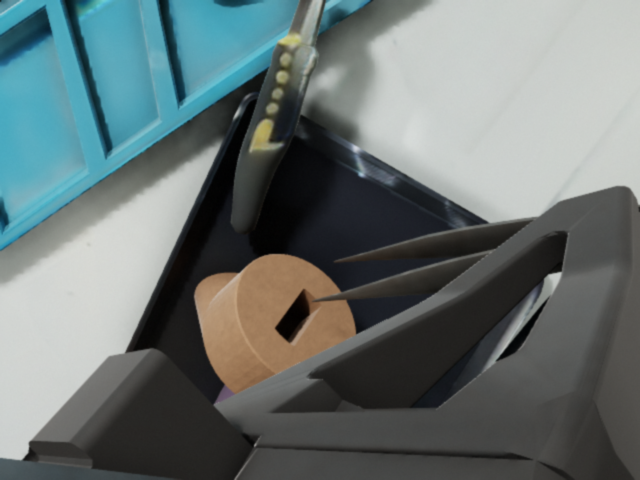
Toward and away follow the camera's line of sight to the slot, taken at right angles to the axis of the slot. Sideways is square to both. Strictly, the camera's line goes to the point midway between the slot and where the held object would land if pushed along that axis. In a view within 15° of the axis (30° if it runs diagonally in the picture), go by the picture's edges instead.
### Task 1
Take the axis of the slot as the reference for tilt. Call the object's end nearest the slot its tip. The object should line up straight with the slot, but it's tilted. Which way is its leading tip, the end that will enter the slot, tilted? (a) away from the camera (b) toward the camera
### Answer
a
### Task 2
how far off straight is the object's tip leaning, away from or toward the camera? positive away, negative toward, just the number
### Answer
+14.5°
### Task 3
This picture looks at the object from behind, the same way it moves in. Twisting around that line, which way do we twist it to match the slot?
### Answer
Clockwise.
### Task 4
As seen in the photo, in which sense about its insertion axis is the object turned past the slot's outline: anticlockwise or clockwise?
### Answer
anticlockwise
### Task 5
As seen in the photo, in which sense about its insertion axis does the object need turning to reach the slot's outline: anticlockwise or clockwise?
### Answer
clockwise
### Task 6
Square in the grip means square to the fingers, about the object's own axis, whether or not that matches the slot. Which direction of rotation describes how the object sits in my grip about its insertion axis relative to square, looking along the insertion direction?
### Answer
Counterclockwise
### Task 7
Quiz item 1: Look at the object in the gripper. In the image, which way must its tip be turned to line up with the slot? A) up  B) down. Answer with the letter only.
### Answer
B
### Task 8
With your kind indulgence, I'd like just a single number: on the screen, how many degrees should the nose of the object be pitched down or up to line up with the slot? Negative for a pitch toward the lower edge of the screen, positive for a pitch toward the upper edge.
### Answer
-16.6°
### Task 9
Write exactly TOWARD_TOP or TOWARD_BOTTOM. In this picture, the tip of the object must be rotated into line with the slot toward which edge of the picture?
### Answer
TOWARD_BOTTOM
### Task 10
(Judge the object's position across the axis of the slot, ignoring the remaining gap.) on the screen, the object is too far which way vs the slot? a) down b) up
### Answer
b
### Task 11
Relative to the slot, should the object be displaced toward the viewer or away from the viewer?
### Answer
Toward the viewer
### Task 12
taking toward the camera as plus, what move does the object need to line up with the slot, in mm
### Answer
+4 mm
